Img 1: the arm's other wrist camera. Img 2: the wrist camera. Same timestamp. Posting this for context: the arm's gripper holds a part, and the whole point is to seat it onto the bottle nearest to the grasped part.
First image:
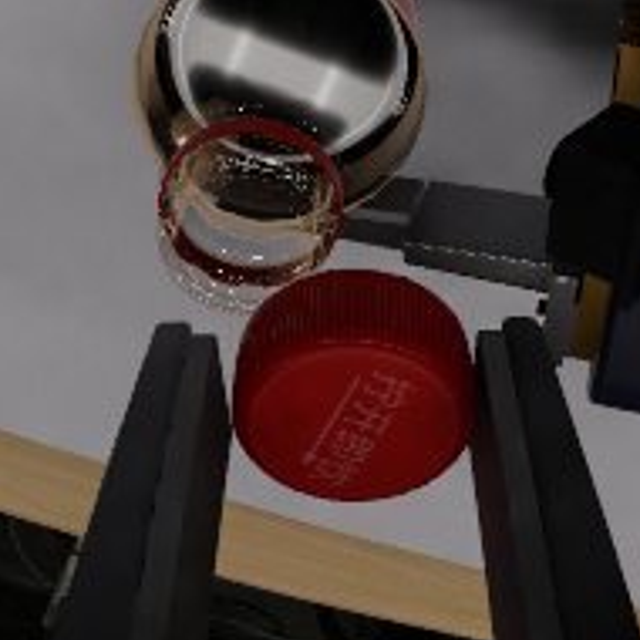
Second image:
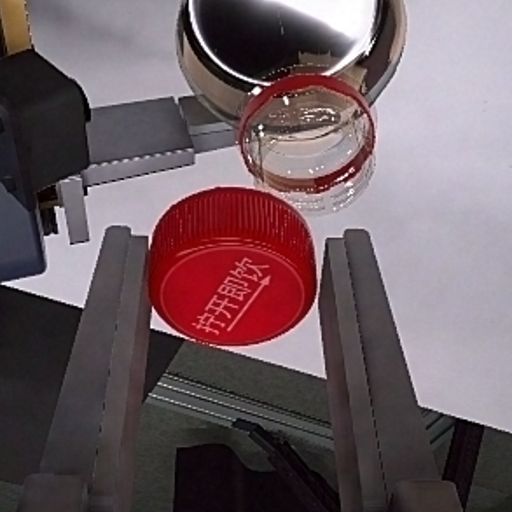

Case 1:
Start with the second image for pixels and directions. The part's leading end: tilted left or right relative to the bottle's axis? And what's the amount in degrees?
1° right
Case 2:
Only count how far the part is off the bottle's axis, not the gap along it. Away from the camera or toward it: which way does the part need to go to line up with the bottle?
away
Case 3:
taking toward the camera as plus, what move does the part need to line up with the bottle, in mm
-3 mm
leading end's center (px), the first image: (354, 361)
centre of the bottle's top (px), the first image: (240, 252)
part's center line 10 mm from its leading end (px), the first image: (353, 415)
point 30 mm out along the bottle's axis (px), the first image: (211, 390)
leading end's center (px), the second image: (231, 246)
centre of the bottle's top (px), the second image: (312, 173)
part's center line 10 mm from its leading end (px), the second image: (232, 286)
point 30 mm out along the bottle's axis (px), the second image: (330, 278)
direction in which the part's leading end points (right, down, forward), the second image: [0.01, -0.62, 0.79]
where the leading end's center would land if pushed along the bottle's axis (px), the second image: (229, 169)
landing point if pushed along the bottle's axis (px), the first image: (356, 258)
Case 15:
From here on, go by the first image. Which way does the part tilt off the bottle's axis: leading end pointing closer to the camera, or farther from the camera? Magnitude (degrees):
1° farther
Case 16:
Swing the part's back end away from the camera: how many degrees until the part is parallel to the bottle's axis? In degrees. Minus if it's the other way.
1
